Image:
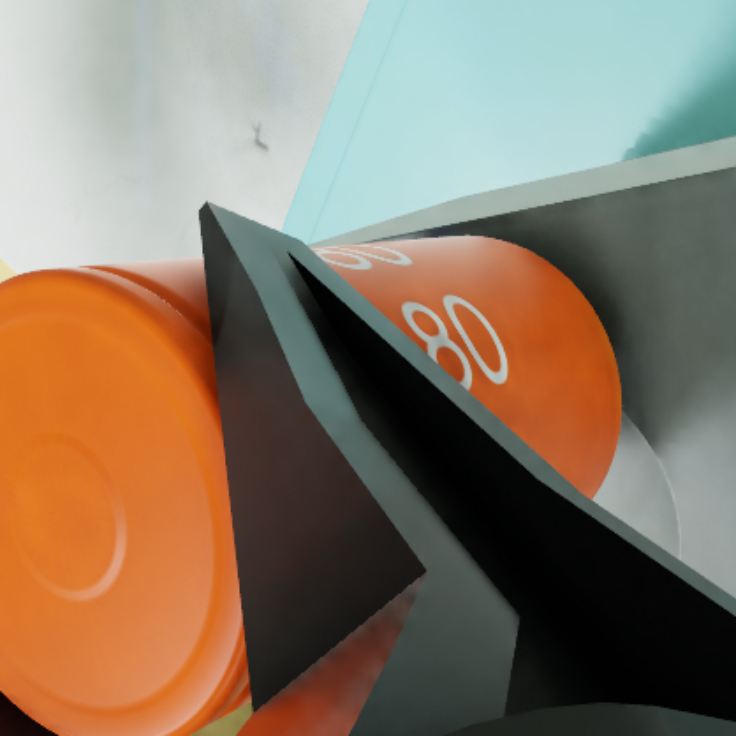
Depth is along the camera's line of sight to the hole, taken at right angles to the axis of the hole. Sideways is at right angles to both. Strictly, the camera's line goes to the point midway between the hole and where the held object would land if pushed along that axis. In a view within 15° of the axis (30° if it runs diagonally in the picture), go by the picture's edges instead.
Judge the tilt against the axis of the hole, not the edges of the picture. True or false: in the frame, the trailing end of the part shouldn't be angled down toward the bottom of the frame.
False

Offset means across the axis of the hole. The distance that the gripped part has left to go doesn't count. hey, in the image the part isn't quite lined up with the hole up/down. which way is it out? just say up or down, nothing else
up

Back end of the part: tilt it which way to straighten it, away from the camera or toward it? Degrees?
Away from the camera, 6°

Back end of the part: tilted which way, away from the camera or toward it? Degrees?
Toward the camera, 6°

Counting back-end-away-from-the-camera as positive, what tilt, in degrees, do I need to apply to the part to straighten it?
6 degrees
